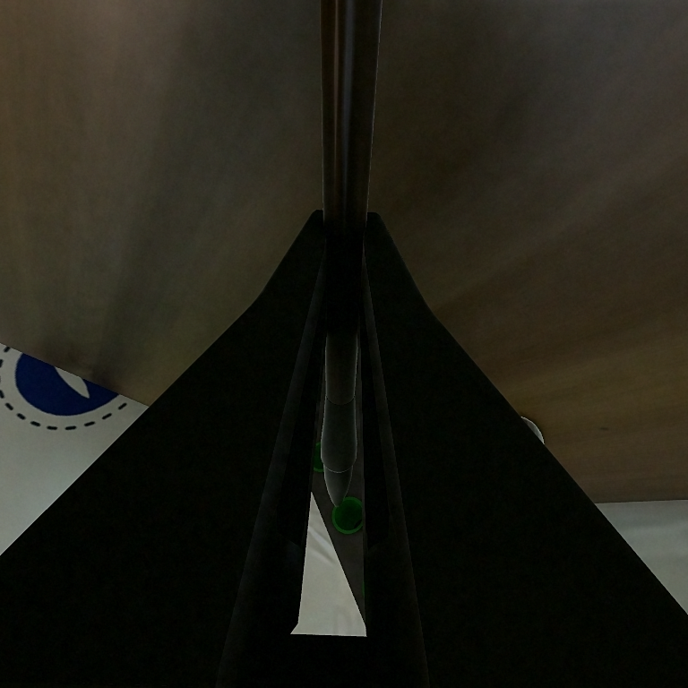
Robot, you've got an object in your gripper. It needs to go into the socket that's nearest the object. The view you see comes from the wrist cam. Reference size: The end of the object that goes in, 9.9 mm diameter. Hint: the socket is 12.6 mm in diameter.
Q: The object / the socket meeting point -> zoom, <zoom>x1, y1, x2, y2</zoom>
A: <zoom>270, 460, 370, 560</zoom>
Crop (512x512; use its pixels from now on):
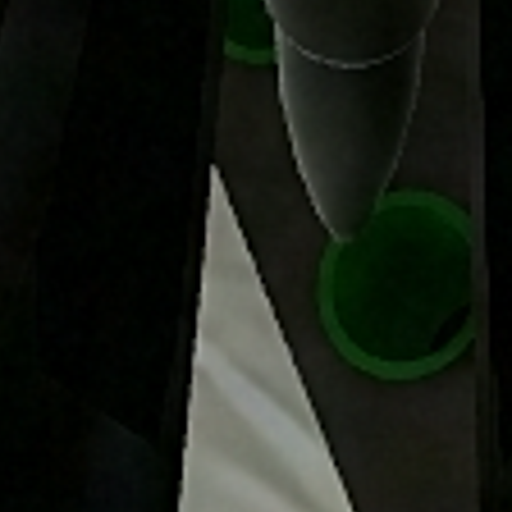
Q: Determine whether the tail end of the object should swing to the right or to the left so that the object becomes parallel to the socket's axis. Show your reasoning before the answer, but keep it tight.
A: Leading end at (344, 234)
30 mm back along its center line: (349, 50)
If it were straight, that would be at (218, 110)
The difference has a component of 123.5 px to the right
At about 14.18 px/mm, that's 123.5 / 14.18 = 8.7 mm
Its tail end leans asin(8.7 / 30) = 17° that way, so its leading end points to the left
=> left
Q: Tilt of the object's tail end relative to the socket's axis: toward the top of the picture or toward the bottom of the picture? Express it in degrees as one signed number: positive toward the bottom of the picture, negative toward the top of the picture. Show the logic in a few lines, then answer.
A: Leading end at (344, 234)
30 mm back along its center line: (349, 50)
If it were straight, that would be at (218, 110)
The difference has a component of 55.8 px toward the top of the picture
At about 14.68 px/mm, that's 55.8 / 14.68 = 3.8 mm
Its tail end leans asin(3.8 / 30) = 7° that way, so its leading end points toward the bottom of the picture
=> -7
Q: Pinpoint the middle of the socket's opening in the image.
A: (403, 282)
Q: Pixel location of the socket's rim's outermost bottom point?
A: (404, 362)
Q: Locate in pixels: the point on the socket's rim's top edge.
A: (403, 204)
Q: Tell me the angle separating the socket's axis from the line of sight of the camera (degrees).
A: 21°
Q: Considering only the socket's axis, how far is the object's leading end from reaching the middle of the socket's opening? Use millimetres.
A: 16.0 mm
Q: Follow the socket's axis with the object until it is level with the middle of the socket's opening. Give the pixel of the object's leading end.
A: (398, 287)
